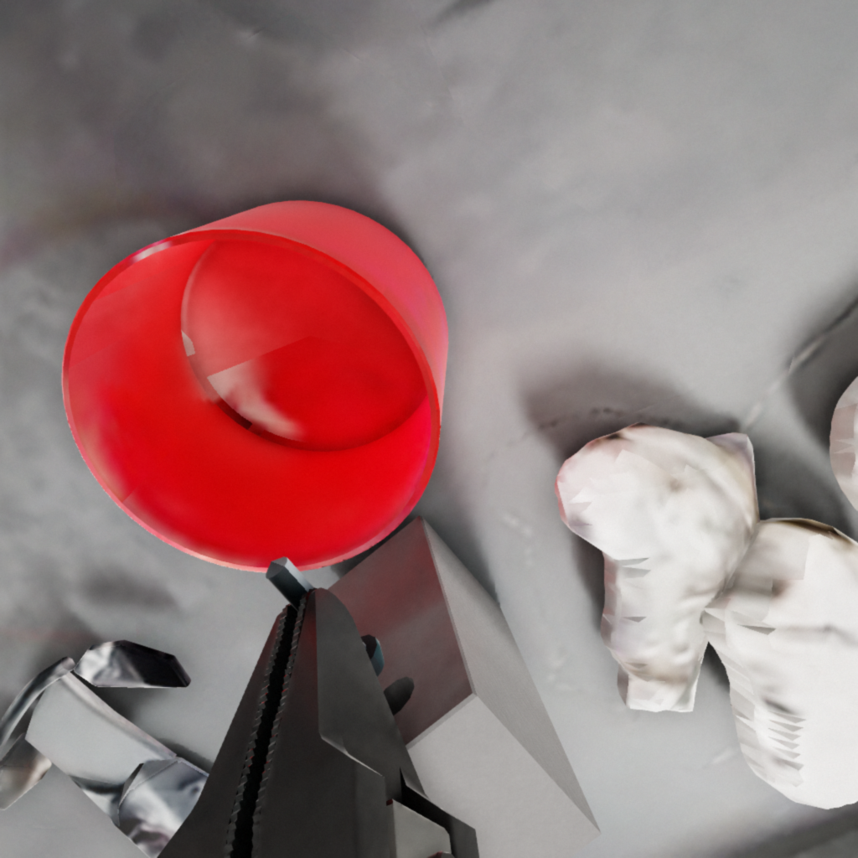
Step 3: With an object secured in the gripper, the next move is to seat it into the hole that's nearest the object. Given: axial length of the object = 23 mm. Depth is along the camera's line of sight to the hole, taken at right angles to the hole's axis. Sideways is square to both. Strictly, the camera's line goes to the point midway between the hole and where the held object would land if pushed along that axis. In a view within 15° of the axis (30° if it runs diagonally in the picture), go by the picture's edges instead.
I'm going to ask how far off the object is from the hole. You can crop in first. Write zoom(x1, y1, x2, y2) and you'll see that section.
zoom(220, 520, 480, 780)
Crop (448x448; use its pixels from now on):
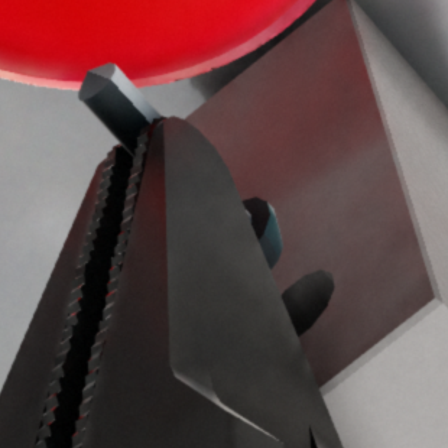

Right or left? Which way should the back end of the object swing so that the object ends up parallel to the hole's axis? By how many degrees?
Left, 1°

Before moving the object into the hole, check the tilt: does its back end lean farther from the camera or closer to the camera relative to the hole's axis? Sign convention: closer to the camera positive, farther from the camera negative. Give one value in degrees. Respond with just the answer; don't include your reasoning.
5

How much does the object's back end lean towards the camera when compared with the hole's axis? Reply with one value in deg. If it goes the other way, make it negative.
5
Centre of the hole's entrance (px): (297, 308)
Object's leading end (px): (261, 262)
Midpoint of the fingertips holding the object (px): (164, 114)
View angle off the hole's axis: 65°
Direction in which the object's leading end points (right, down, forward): [0.58, 0.75, 0.31]

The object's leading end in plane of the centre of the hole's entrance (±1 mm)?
No
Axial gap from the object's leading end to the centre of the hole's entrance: 5 mm
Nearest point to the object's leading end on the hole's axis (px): (257, 265)
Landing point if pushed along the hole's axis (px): (301, 305)
